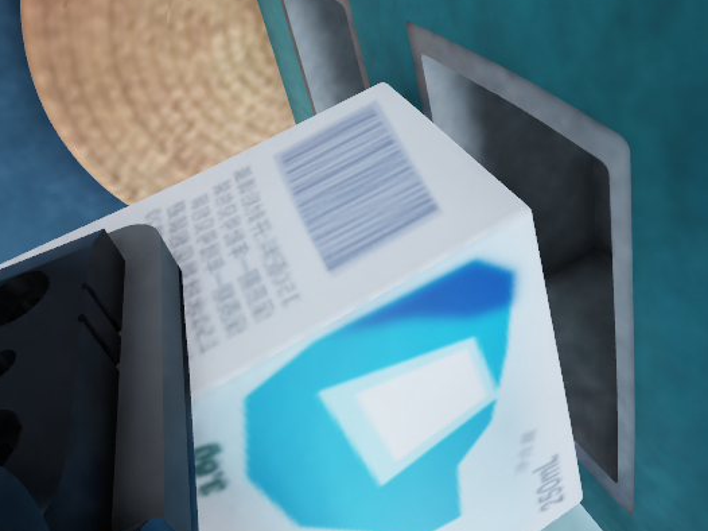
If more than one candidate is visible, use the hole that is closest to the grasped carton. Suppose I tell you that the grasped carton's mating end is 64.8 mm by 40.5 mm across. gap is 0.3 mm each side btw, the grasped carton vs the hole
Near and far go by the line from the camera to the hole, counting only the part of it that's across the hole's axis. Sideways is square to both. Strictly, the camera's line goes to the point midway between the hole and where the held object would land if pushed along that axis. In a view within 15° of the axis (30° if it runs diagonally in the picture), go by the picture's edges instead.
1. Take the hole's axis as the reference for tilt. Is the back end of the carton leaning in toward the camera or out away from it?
away

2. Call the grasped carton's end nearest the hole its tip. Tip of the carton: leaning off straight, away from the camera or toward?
Toward

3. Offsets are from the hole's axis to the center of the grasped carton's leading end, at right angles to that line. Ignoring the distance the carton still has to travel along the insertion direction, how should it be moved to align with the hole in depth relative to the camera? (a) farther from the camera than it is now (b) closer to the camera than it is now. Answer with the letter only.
b

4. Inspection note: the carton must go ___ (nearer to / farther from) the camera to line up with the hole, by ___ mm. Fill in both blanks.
Nearer to, 2.3 mm

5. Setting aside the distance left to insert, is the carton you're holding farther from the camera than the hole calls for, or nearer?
Farther
